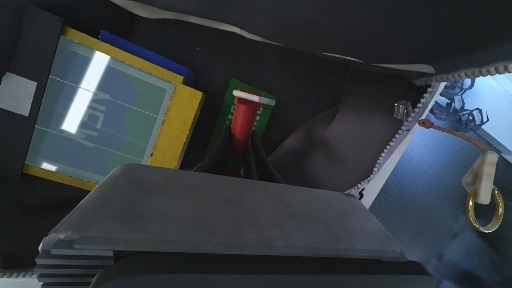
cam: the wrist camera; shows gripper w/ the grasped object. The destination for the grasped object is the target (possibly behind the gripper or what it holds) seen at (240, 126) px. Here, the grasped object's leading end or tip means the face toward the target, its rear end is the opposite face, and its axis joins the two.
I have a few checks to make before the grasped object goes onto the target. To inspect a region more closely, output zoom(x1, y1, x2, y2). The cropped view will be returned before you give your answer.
zoom(150, 10, 320, 180)
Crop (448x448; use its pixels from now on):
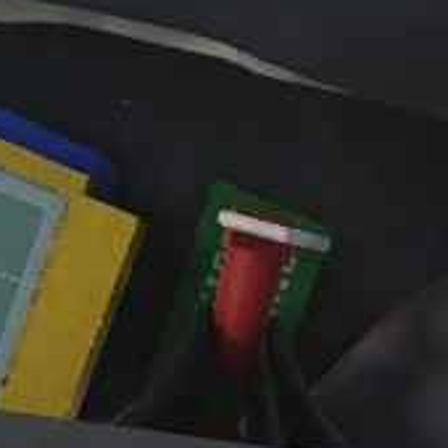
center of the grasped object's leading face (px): [232, 332]
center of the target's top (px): [238, 307]
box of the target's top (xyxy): [140, 177, 335, 425]
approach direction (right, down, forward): [-0.15, -0.17, 0.97]
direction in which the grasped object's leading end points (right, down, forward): [-0.18, -0.30, 0.94]
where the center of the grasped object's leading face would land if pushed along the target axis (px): [228, 322]
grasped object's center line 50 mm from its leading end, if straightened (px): [242, 355]

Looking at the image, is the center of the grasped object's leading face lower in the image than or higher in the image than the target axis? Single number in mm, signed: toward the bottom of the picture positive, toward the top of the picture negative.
7.0

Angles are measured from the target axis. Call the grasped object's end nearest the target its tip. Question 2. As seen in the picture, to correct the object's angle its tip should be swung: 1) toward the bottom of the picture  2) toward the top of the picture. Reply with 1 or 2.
1

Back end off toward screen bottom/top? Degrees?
Toward screen bottom, 8°

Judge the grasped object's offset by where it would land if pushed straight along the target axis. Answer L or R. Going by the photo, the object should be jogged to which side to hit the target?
R

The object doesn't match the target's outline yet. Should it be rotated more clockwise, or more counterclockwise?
It should be rotated more clockwise.

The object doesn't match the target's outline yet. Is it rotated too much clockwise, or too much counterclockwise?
It's rotated too much counterclockwise.
